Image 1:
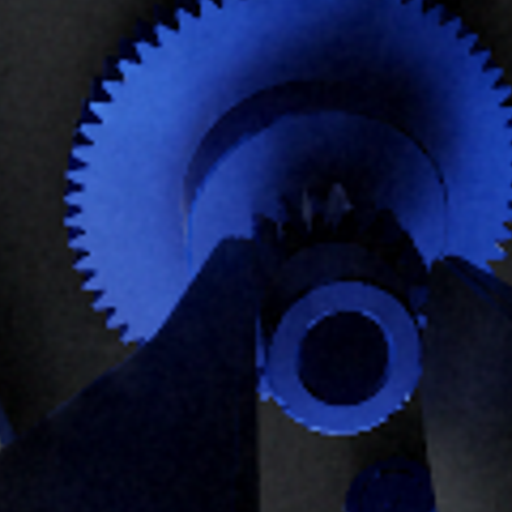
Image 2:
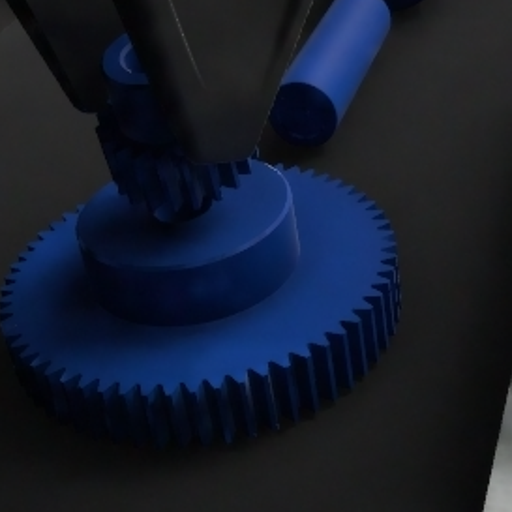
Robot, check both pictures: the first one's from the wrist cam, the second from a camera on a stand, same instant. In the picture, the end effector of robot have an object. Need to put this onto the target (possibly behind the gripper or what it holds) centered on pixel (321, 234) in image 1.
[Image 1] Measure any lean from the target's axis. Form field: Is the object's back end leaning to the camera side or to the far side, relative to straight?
The back end leans 12.6° to the camera side.
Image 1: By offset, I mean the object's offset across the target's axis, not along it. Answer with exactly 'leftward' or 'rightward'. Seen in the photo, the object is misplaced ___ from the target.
leftward
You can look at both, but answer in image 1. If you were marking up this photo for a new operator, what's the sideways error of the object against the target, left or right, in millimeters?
Left, 2 mm
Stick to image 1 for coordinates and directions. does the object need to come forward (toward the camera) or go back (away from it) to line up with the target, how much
forward, 1 mm
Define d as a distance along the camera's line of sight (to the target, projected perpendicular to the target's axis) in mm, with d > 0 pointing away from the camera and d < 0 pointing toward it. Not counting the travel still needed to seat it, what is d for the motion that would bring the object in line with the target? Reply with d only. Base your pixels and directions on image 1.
-1
